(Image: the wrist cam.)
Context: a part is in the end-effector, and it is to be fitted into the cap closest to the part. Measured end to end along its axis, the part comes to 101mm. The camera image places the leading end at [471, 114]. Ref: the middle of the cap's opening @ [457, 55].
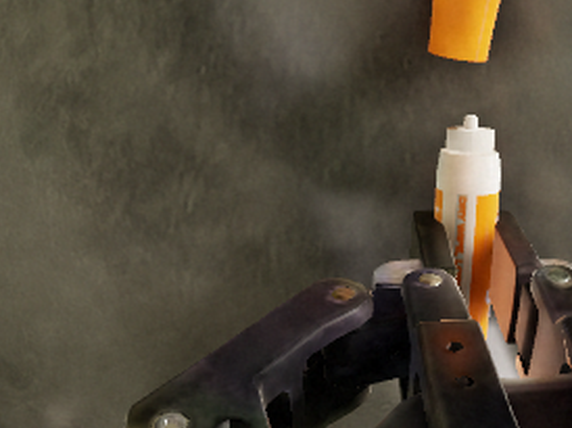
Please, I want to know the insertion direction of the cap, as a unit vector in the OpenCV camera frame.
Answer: [0.13, -0.94, -0.32]

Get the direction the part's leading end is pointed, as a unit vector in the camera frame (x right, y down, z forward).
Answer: [0.04, -0.99, -0.15]

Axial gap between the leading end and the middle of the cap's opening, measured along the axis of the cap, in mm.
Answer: 15.1 mm

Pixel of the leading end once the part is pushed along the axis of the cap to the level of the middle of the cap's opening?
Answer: [481, 59]

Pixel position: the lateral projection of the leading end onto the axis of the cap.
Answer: [448, 110]

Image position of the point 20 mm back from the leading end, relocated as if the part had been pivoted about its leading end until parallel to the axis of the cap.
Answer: [459, 184]

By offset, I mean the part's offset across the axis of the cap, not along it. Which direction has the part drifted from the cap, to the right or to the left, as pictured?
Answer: It has drifted to the right.

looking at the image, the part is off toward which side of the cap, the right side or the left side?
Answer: the right side

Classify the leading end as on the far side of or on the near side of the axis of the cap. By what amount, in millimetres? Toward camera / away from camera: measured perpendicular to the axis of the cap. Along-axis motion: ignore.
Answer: Unclear from this view: probably between 14.0 mm to the near side and 2.0 mm to the far side. I'd look again from closer, or from another side.

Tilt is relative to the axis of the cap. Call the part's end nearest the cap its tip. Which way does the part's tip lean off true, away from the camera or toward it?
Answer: Away

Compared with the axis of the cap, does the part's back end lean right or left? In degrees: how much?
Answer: 7° right

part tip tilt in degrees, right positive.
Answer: -7
